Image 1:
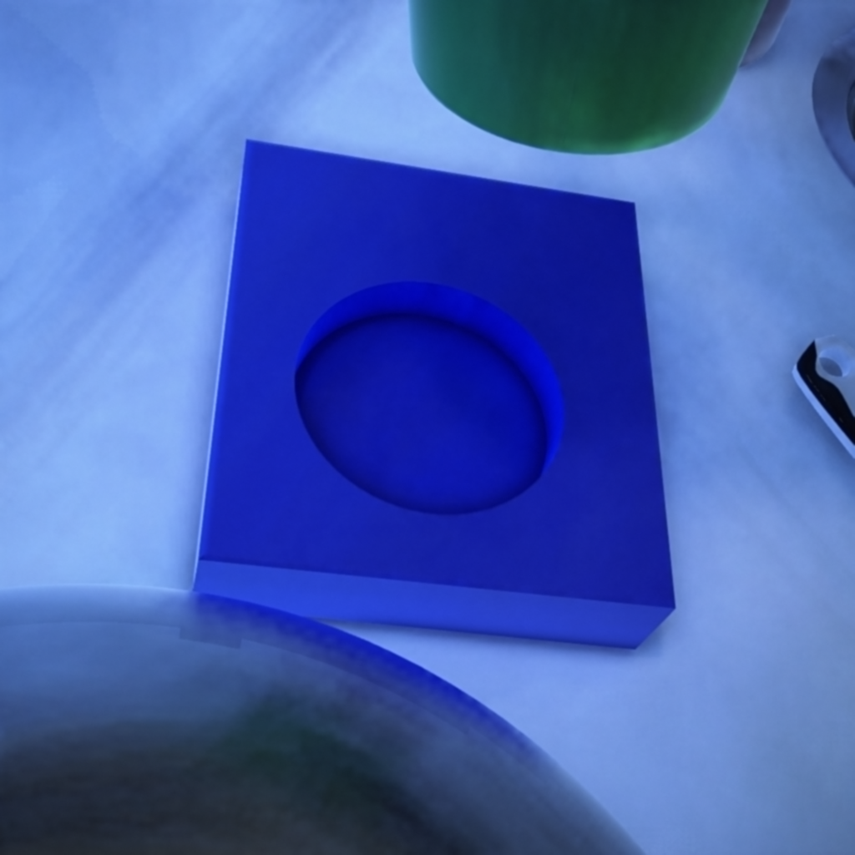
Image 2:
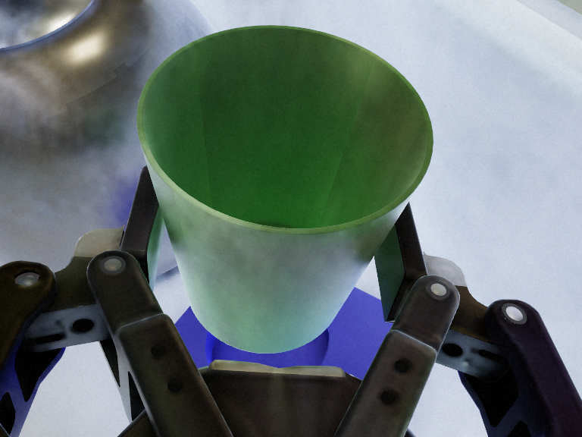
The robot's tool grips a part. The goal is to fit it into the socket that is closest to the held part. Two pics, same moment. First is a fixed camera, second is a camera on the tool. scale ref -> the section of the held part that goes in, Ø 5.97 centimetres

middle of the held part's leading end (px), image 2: (264, 284)
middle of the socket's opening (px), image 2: (266, 338)
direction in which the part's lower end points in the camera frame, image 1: [-0.08, 0.69, 0.72]
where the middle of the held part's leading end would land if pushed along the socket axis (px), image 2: (294, 372)
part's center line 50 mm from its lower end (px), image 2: (277, 197)
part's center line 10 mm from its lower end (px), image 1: (575, 20)
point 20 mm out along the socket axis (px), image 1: (453, 341)
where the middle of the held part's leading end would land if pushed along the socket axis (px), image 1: (463, 317)
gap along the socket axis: 77.1 mm
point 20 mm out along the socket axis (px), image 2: (258, 318)
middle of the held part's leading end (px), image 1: (566, 71)
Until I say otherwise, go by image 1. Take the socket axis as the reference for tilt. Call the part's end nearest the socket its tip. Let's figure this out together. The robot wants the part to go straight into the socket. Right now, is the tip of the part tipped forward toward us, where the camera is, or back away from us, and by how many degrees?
Forward toward us, 9 degrees.
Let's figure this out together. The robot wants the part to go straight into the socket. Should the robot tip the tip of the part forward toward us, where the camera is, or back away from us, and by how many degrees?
Back away from us, 9 degrees.
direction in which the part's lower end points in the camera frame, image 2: [-0.11, 0.61, 0.78]
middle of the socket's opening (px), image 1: (431, 391)
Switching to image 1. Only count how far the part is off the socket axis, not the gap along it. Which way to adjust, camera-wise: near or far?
Near.
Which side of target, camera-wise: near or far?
Far.
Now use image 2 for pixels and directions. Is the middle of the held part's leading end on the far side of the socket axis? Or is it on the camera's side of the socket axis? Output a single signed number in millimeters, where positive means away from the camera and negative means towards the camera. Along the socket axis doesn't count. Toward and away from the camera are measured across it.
-21.8
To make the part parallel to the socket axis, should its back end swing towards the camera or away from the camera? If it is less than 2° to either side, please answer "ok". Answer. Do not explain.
away
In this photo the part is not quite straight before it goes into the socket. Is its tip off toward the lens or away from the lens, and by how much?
Away from the lens, 5°
